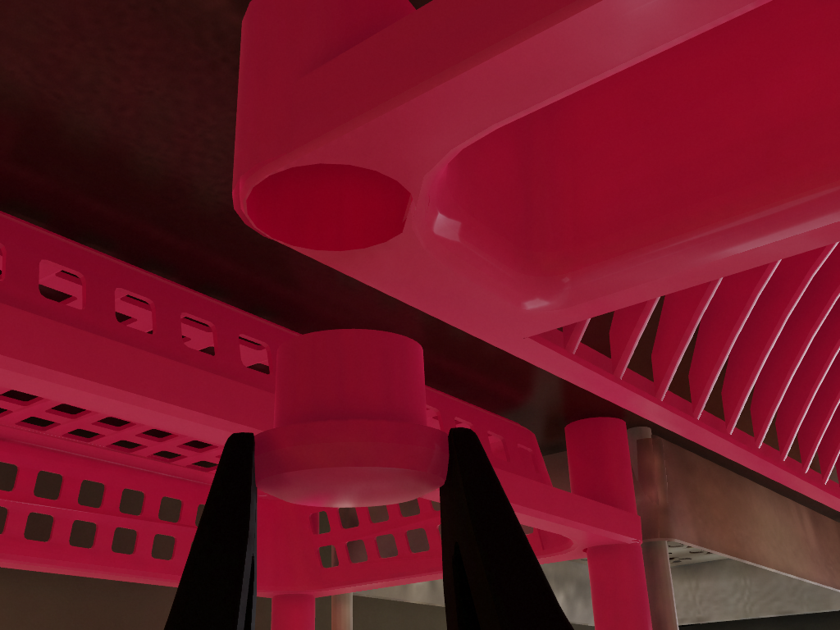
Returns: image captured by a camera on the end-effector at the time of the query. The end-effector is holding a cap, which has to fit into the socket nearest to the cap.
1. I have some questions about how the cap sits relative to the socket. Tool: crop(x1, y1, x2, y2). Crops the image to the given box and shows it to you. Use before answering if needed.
crop(90, 150, 570, 630)
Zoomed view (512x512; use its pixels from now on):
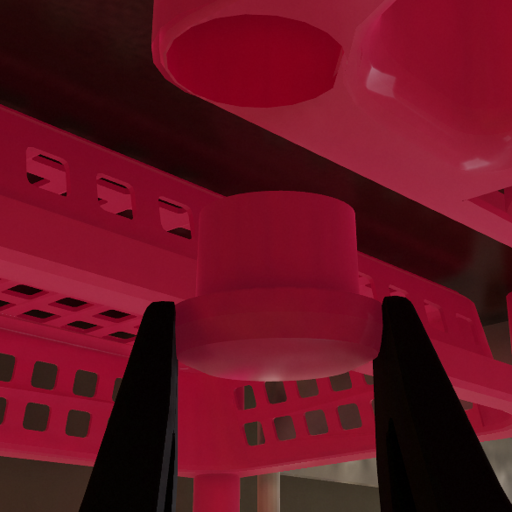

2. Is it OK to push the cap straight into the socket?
Not yet. Tilt the cap's rear end 4° closer to the camera, pivoting on its leading end. Shift the cap 2.7 mm left and 16.6 mm closer to the camera. Then slide it straight in.
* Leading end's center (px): (277, 216)
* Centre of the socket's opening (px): (257, 64)
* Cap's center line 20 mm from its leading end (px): (278, 357)
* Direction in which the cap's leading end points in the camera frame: [-0.03, -0.94, 0.35]
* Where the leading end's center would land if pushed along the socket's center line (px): (277, 121)
